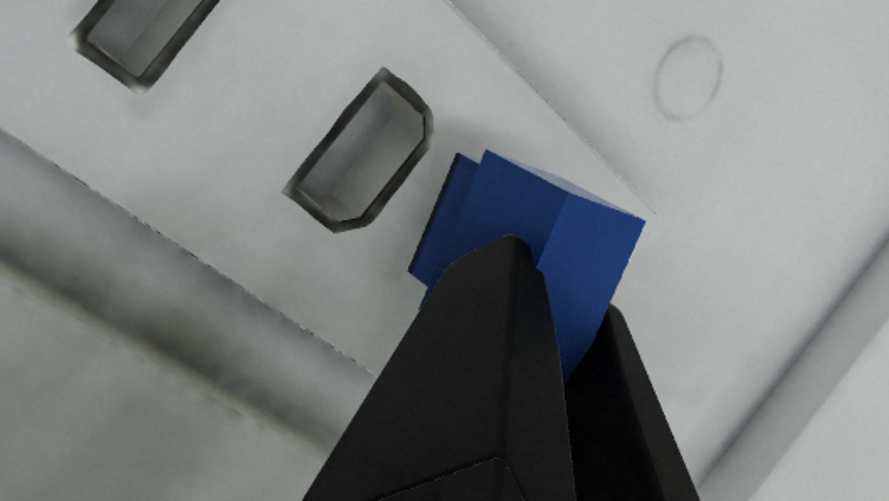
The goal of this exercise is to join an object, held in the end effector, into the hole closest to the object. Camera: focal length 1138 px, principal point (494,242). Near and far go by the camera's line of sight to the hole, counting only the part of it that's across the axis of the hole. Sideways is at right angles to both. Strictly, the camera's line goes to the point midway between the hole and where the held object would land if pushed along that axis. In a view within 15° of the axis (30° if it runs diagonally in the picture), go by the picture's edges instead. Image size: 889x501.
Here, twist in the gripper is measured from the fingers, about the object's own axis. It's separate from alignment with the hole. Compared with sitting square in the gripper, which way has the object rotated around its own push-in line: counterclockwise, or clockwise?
It has rotated counterclockwise, by 14.4 degrees.
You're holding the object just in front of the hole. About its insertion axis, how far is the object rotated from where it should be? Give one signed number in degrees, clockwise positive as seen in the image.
-18.2°
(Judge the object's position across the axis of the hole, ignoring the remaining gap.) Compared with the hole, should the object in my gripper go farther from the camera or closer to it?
It should go closer to the camera.
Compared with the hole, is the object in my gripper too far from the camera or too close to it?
It's too far from the camera.
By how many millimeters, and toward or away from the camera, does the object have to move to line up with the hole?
2.4 mm toward the camera.
